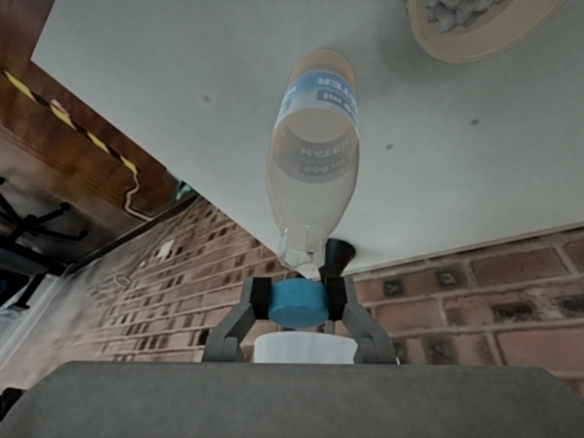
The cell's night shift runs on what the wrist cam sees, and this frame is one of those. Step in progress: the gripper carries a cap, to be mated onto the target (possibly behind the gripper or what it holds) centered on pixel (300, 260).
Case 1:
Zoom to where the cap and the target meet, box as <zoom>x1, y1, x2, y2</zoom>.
<zoom>260, 240, 370, 350</zoom>
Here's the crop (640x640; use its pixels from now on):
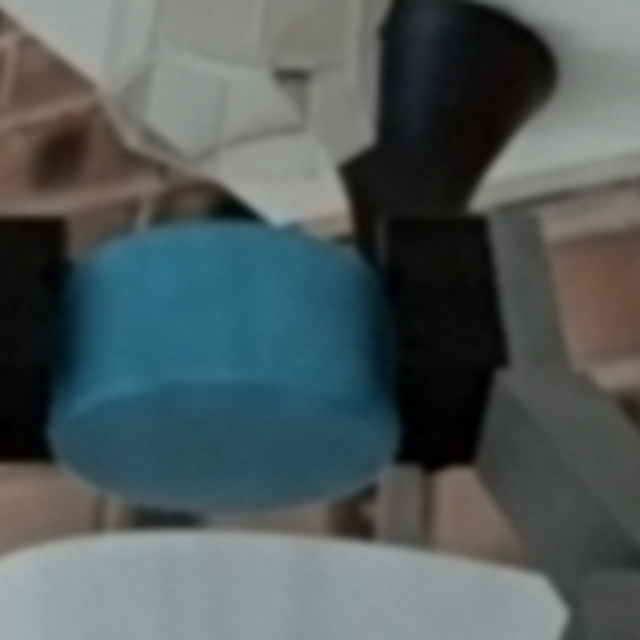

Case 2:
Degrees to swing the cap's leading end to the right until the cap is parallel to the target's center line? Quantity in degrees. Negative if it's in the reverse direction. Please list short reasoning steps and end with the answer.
Leading end at (223, 297)
10 mm back along its center line: (223, 400)
If it were straight, that would be at (211, 402)
The difference has a component of 11.5 px to the right
At about 11.11 px/mm, that's 11.5 / 11.11 = 1.0 mm
Its back end leans asin(1.0 / 10) = 6° that way, so its leading end points to the left
Final answer: 6

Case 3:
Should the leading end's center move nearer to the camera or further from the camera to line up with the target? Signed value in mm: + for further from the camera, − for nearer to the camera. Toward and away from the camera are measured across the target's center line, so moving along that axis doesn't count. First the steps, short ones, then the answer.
Leading end at (223, 297), target at (236, 118)
Gap along the axis ≈ 10.4 mm
Pushed straight on, it lands at (235, 199)
Its miss has a component of 80.3 px further from the camera
Scale that way ≈ 5.15 px/mm
Offset = 80.3 / 5.15 = 15.6 mm
Final answer: -15.6

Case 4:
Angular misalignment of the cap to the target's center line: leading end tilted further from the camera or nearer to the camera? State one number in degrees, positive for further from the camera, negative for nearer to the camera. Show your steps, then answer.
If it were straight, the cap would be seen about 66° from end-on
It's seen about 63° from end-on
Its back end leans 66 - 63 = 3° nearer to the camera, so its leading end points further from the camera
Final answer: 3
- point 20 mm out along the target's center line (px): (211, 328)
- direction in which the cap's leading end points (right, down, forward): [0.02, -0.74, 0.68]
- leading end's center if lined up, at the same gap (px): (224, 221)
